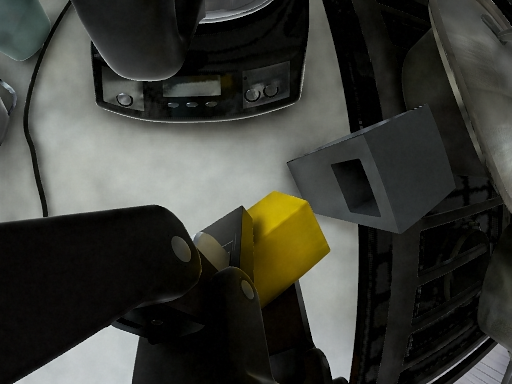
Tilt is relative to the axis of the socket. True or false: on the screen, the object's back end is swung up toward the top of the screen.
False
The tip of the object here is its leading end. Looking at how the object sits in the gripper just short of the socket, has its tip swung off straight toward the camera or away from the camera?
Its tip has swung 4.8° away from the camera.
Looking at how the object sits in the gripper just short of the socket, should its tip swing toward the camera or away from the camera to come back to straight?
Its tip should swing 4.8° toward the camera.
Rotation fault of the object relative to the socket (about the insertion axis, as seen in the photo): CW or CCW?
CW
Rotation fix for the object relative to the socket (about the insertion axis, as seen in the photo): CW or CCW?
CCW
